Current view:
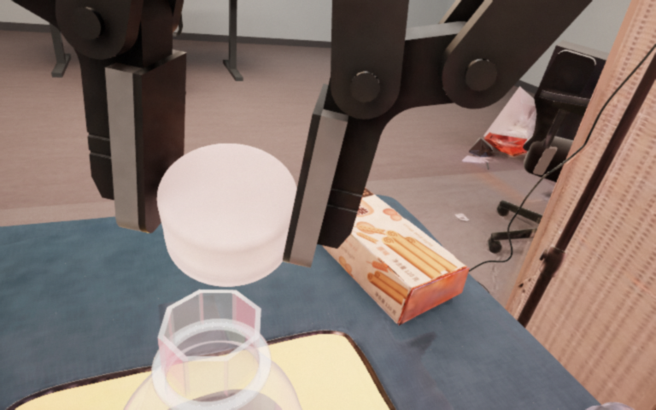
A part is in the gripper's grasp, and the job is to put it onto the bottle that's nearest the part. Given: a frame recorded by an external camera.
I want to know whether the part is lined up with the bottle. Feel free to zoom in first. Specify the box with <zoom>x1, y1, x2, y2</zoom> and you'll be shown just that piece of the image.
<zoom>30, 50, 390, 410</zoom>
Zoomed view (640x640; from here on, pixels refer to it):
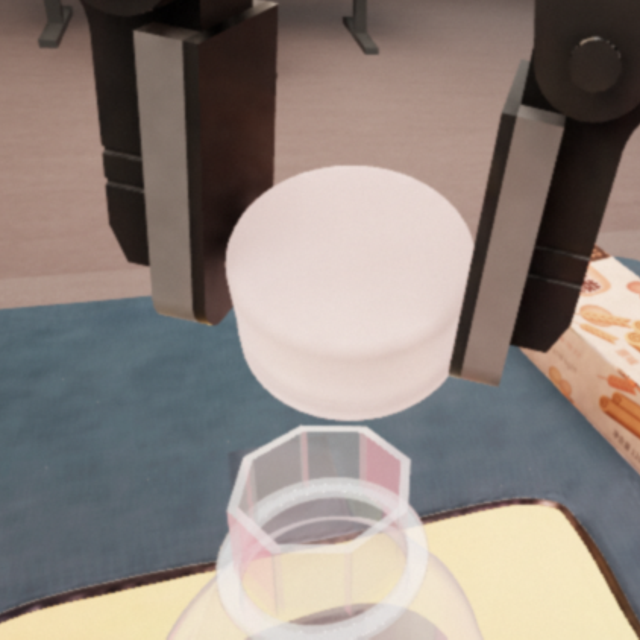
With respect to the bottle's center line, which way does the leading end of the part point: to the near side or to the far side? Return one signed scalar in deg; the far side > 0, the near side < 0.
21
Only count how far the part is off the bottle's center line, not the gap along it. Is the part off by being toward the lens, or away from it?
Away from the lens, 11 mm.
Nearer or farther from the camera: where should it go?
nearer
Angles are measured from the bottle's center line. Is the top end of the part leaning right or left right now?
Left
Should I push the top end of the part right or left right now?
Right
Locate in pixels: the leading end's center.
(356, 322)
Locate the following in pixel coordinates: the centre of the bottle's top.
(323, 483)
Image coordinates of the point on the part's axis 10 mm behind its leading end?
(355, 280)
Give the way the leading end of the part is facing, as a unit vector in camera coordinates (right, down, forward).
[-0.16, 0.61, 0.77]
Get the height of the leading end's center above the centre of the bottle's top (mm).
21 mm
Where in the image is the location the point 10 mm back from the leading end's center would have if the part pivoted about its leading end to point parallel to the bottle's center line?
(357, 262)
